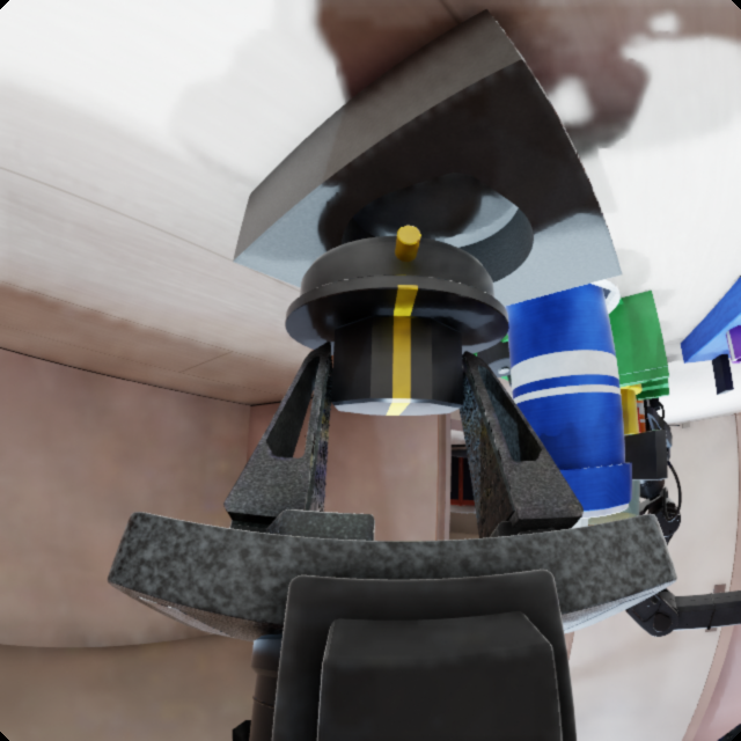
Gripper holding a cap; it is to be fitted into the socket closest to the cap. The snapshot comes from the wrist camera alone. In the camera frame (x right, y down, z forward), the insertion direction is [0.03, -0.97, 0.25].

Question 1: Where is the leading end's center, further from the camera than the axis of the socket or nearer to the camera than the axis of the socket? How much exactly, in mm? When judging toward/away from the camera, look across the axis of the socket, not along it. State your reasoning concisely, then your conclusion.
Leading end at [397, 284], socket at [438, 250]
Gap along the axis ≈ 21.8 mm
Pushed straight in, it lands at [396, 237]
Its miss has a component of 13.9 px nearer to the camera
Scale that way ≈ 1.38 px/mm
Offset = 13.9 / 1.38 = 10.1 mm
Answer: 10.1 mm nearer

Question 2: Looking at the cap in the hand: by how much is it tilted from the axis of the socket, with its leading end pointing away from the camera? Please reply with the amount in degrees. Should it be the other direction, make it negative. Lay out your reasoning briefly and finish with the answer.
Leading end at [397, 284]
30 mm back along its center line: [396, 363]
If it were straight, that would be at [396, 362]
The difference has a component of 1.1 px further from the camera
At about 0.83 px/mm, that's 1.1 / 0.83 = 1.3 mm
Its tail end leans asin(1.3 / 30) = 2° that way, so its leading end points nearer to the camera
Answer: -2

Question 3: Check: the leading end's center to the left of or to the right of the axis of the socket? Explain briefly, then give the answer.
Leading end at [397, 284], socket at [438, 250]
Gap along the axis ≈ 21.8 mm
Pushed straight in, it lands at [396, 237]
Its miss has a component of 41.1 px to the left
Scale that way ≈ 2.45 px/mm
Offset = 41.1 / 2.45 = 16.8 mm
Answer: Left
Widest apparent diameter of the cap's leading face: 183 px
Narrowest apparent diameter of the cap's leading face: 83 px
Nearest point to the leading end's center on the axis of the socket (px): [441, 296]
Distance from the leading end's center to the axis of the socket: 19.6 mm
